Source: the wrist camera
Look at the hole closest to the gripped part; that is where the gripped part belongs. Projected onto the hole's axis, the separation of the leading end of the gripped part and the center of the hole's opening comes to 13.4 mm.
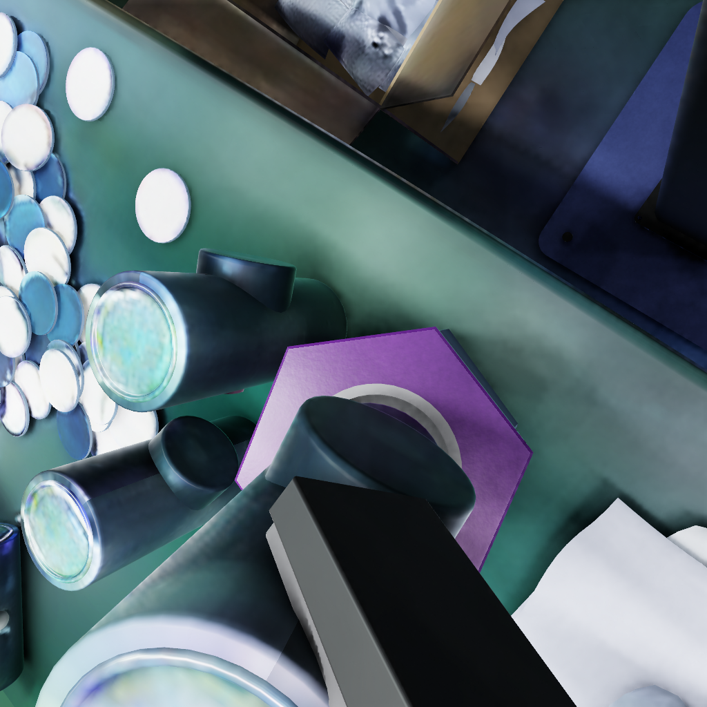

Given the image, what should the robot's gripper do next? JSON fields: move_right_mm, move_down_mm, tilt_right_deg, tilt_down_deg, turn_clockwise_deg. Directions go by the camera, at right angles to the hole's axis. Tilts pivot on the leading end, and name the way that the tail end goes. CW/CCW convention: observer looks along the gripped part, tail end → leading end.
{"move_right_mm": -0.1, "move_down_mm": 0.3, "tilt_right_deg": 3, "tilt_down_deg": -7, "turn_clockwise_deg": 0}
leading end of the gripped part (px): x=370, y=476
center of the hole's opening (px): x=376, y=467
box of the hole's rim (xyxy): [305, 394, 450, 540]
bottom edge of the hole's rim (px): x=376, y=540
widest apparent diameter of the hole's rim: 148 px
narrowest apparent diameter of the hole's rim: 142 px
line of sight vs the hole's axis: 15°
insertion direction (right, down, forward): [0.18, -0.02, 0.98]
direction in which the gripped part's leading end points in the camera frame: [0.22, -0.14, 0.97]
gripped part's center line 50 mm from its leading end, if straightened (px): x=337, y=529
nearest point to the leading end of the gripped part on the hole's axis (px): x=370, y=476
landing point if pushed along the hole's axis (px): x=376, y=466
